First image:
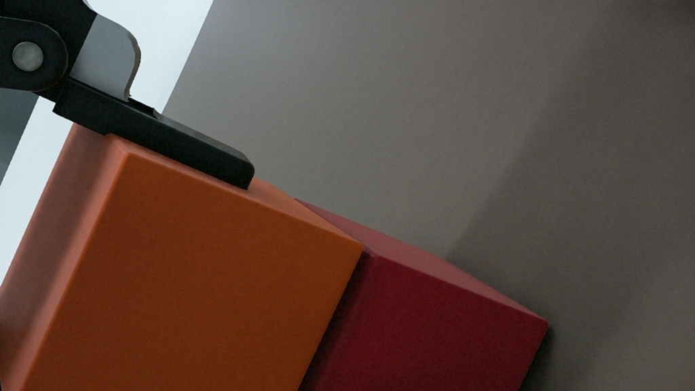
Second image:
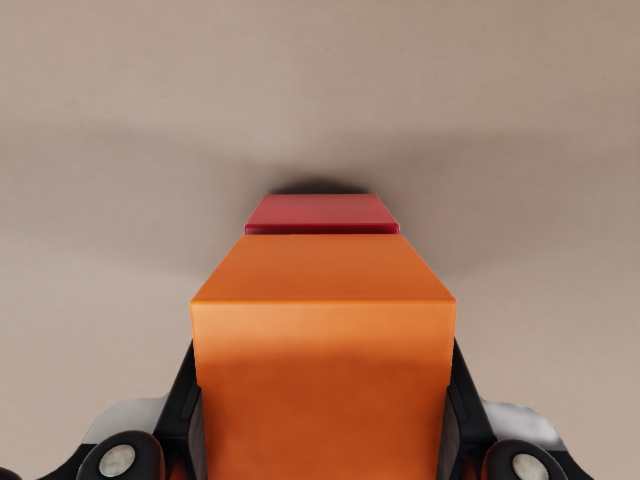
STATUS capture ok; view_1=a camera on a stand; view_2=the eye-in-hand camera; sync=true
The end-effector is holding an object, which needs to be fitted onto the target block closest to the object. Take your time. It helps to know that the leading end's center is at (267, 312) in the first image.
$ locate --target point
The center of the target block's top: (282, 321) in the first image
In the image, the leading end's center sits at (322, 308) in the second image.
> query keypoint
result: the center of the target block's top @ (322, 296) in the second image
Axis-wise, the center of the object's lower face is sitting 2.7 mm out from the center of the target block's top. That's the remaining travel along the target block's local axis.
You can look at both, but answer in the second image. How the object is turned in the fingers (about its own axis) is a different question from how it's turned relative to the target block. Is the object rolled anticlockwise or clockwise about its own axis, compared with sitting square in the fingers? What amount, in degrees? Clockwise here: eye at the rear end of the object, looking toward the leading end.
anticlockwise, 1°

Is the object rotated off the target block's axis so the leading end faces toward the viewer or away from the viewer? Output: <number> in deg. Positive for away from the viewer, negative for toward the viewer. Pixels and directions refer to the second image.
3

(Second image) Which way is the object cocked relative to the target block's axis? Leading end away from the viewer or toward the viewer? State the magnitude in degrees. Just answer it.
away, 3°

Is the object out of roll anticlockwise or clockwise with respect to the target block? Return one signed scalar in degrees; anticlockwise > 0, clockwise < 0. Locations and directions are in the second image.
0

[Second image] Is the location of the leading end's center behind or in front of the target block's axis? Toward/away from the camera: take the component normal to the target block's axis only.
behind

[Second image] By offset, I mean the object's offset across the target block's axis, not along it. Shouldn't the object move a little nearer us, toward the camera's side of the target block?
Yes

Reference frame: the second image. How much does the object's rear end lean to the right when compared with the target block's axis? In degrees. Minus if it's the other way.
0
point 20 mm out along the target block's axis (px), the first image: (199, 295)
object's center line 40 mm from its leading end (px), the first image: (94, 258)
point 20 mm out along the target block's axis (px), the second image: (323, 328)
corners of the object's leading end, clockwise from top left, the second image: (240, 234), (402, 233), (395, 375), (249, 375)
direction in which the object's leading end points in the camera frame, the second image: [0.00, -0.26, 0.97]
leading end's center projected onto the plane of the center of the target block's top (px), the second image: (321, 304)
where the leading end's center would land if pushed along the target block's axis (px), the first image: (278, 316)

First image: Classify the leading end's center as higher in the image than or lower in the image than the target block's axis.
higher

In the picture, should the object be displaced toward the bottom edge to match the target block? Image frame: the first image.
Yes
